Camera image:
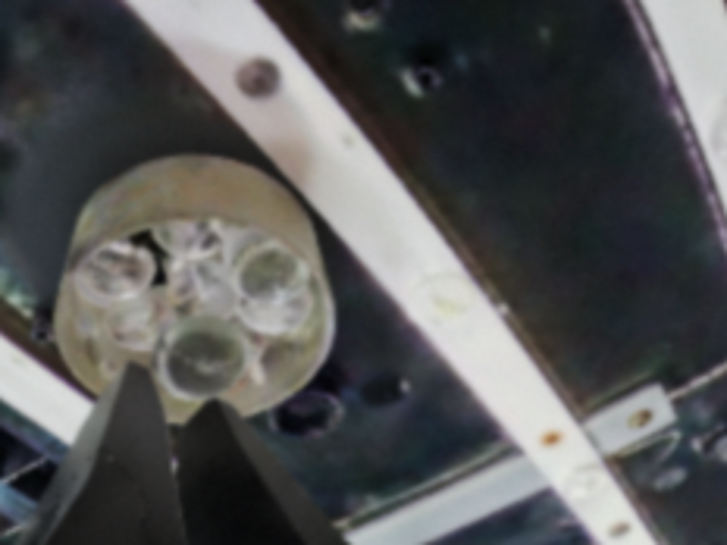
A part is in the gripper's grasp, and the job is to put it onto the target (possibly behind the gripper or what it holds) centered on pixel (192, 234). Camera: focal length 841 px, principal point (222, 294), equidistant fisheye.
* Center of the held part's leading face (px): (199, 354)
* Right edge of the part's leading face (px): (247, 350)
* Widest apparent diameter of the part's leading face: 98 px
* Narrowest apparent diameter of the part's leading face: 81 px
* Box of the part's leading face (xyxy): [150, 312, 247, 395]
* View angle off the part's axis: 34 deg
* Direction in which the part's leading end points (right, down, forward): [-0.17, -0.48, 0.86]
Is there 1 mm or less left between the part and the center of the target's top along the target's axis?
No
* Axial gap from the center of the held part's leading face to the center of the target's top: 32 mm
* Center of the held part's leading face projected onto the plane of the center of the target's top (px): (197, 235)
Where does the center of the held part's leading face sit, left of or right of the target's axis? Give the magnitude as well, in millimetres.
1 mm right
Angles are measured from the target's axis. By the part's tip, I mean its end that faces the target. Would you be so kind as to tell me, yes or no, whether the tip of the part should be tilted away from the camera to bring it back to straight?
No
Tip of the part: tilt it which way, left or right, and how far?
8° to the right
